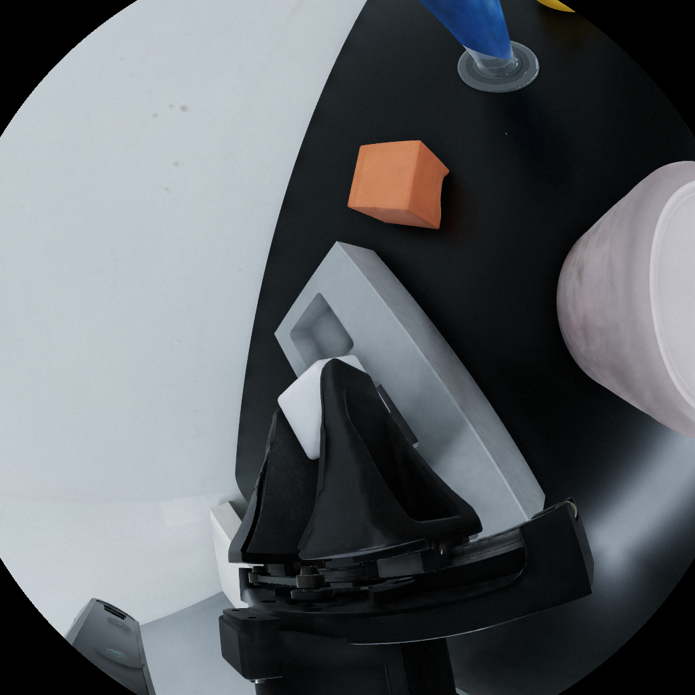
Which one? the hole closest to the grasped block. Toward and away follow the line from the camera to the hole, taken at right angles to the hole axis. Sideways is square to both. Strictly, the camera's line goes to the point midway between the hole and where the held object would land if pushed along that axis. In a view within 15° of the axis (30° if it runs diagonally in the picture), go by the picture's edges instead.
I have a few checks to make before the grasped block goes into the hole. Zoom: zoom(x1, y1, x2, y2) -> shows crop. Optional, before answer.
zoom(210, 240, 460, 490)
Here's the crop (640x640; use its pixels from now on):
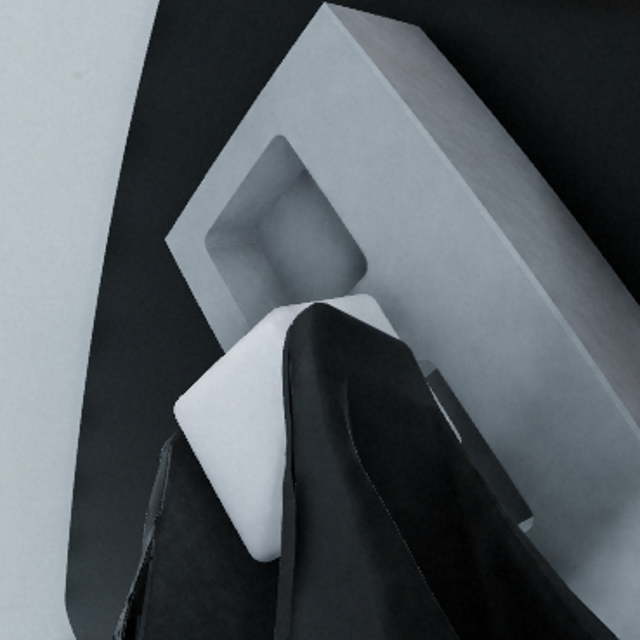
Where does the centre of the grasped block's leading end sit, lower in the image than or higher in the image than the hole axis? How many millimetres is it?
higher, 17.2 mm
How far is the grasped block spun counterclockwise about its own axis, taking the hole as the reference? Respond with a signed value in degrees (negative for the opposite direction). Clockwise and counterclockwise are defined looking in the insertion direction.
-2
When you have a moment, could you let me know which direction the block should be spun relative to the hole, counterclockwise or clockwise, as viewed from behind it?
Counterclockwise
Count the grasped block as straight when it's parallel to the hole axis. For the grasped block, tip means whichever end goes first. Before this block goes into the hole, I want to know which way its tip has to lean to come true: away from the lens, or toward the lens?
Toward the lens
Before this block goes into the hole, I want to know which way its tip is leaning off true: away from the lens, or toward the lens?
Away from the lens
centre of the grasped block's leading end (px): [360, 410]
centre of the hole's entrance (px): [418, 482]
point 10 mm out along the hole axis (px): [386, 500]
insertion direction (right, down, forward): [0.65, -0.11, 0.75]
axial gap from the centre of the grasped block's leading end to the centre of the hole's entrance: 7.5 mm
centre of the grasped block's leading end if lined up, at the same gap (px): [394, 496]
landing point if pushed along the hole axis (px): [385, 400]
